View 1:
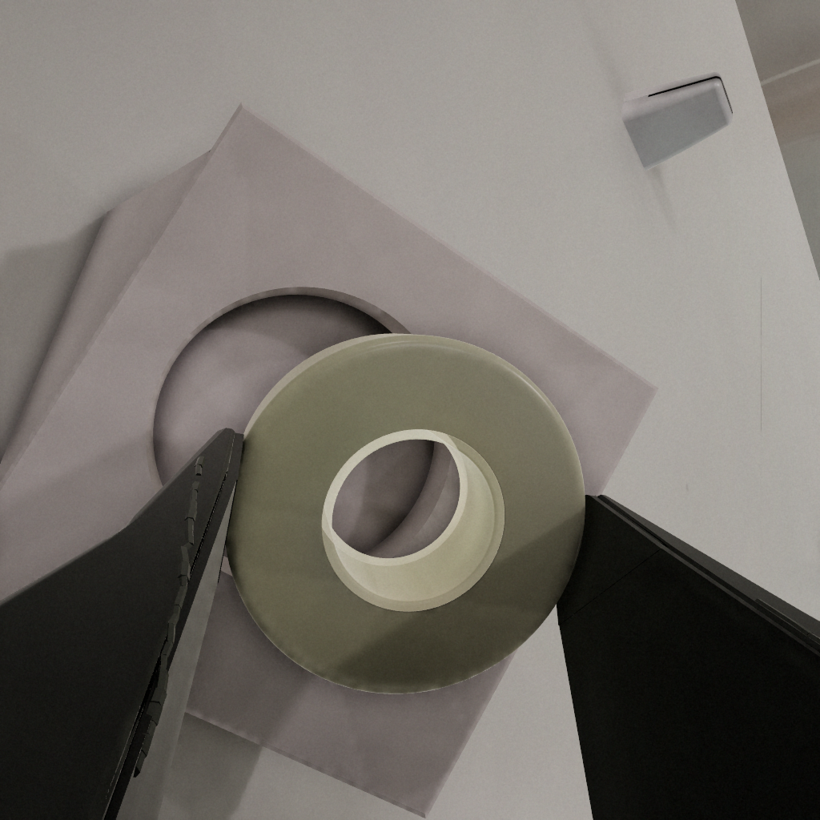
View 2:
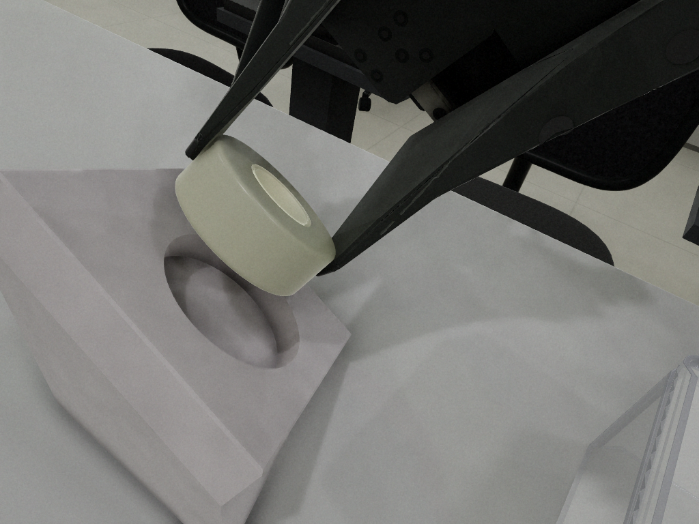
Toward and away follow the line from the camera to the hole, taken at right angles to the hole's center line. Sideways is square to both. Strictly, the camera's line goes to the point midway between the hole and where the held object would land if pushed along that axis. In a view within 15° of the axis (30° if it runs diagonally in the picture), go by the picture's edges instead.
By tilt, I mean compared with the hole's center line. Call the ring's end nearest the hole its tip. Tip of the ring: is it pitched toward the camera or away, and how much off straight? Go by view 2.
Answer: Toward, 5.3°
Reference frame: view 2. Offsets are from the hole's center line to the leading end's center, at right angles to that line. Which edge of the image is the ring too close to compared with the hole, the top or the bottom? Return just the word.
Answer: top
